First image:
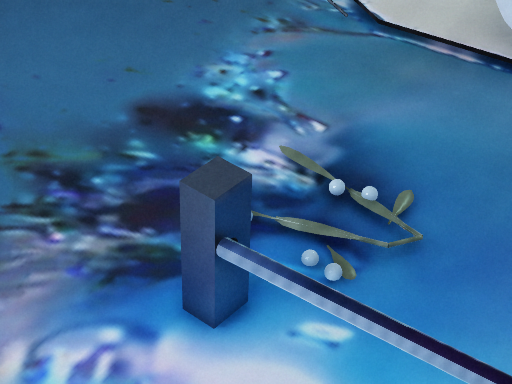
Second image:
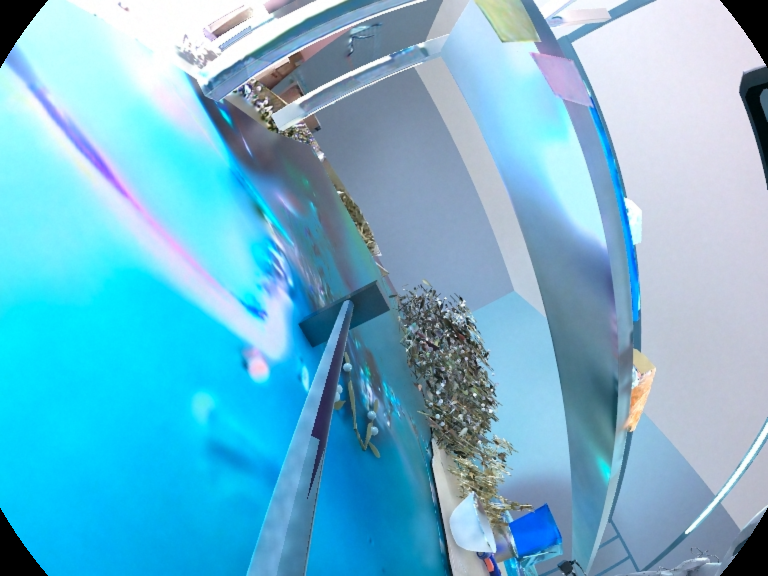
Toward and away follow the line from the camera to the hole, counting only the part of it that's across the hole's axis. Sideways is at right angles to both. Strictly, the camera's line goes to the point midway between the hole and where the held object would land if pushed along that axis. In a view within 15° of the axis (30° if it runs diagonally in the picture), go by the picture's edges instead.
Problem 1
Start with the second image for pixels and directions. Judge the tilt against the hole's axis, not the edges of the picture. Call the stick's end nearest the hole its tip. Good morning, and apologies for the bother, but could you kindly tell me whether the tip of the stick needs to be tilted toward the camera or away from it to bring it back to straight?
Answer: Toward
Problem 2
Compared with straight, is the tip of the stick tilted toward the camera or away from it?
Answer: The tip is tilted 5° away from the camera.
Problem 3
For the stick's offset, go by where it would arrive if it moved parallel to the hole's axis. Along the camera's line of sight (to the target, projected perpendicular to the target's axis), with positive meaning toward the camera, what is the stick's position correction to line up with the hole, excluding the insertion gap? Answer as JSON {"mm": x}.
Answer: {"mm": -7.5}
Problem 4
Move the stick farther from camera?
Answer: Yes
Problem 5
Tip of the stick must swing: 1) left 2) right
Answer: 2
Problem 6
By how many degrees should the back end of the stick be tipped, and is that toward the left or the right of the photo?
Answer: 3°, toward the left.
